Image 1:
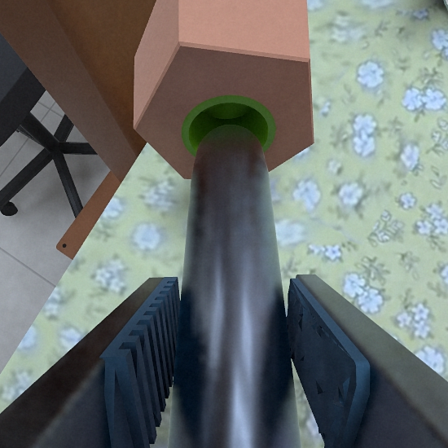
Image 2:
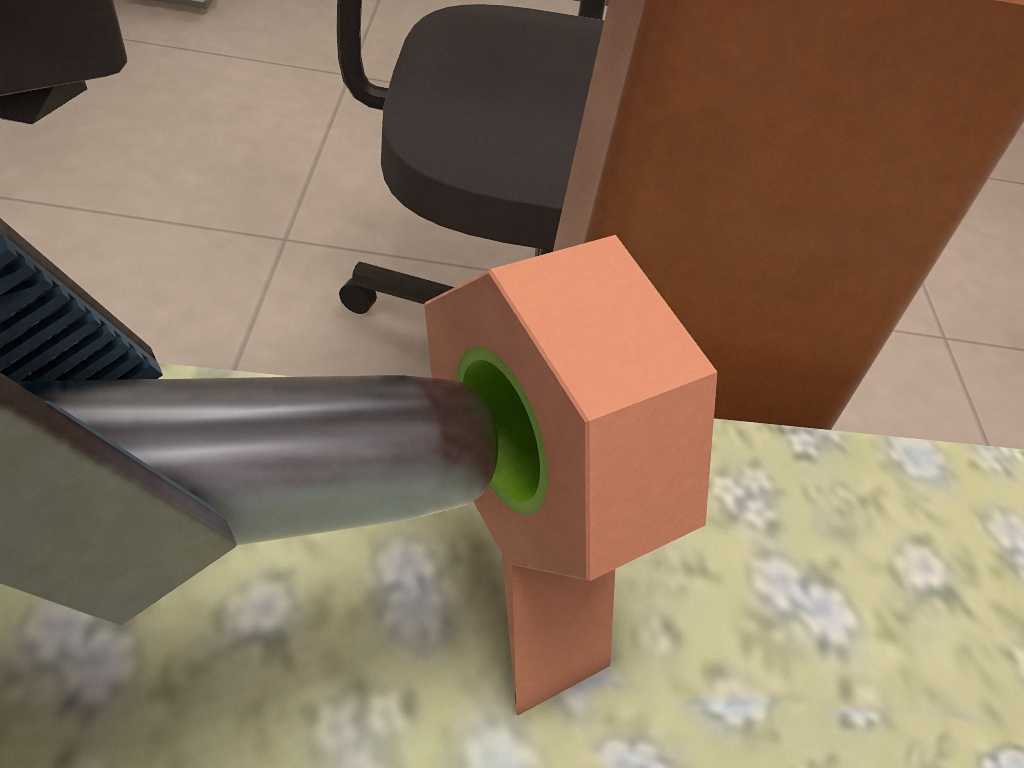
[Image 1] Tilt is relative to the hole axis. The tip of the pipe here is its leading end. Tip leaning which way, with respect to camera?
Away from the camera.
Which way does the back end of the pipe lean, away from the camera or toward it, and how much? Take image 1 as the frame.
Toward the camera, 21 degrees.
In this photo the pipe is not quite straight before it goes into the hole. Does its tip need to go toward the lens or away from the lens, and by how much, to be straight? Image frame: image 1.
Toward the lens, 21°
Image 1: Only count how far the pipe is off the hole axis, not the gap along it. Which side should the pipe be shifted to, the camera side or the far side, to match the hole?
The far side, 1.9 mm.
